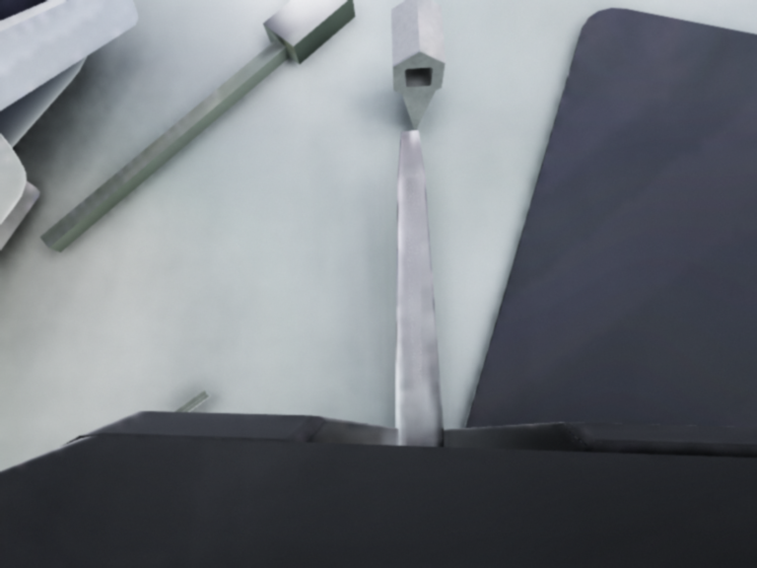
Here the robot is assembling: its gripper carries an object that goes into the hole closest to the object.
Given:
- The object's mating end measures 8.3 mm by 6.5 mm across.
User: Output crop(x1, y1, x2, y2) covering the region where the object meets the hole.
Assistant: crop(310, 10, 520, 220)
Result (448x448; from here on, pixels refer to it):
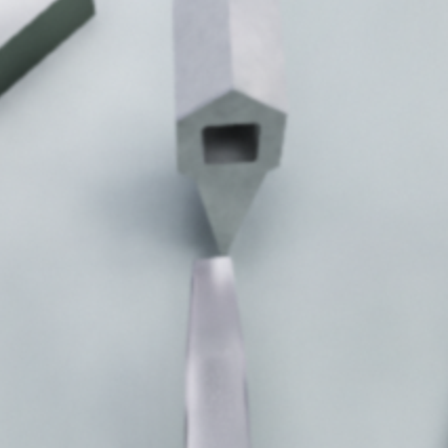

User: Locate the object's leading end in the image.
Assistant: (212, 267)

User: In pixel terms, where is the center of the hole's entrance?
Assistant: (230, 144)

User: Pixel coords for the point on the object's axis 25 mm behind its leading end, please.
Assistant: (217, 419)

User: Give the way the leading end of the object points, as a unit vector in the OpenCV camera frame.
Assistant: [-0.01, -0.98, 0.21]

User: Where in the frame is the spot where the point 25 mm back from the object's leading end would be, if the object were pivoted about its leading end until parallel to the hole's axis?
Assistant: (218, 415)

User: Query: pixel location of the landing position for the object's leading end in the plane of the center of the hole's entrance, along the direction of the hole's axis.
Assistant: (207, 146)

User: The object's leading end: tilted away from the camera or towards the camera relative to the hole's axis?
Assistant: Towards

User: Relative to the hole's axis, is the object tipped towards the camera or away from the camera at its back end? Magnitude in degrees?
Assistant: Away, 3 degrees

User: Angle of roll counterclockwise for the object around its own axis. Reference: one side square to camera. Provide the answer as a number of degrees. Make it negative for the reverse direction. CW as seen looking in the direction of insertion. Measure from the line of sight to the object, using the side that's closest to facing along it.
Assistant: 1
